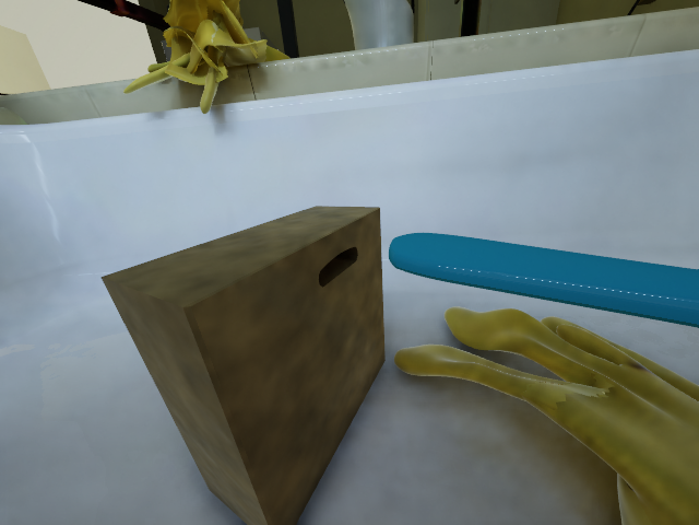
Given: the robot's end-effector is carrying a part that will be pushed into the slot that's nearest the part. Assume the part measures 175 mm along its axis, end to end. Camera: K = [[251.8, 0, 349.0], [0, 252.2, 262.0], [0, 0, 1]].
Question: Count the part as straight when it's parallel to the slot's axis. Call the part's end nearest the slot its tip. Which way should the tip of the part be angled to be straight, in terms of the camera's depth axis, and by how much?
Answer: Toward the camera, 8°
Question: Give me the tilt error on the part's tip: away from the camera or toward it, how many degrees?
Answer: Away from the camera, 8°
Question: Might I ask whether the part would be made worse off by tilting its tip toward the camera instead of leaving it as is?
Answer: No
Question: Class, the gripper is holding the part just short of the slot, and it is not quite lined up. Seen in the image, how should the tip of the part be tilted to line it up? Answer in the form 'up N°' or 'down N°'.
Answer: down 3°
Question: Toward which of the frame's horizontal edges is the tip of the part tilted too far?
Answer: Toward the top edge
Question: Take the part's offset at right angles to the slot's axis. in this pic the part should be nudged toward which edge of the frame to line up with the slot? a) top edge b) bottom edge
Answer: b
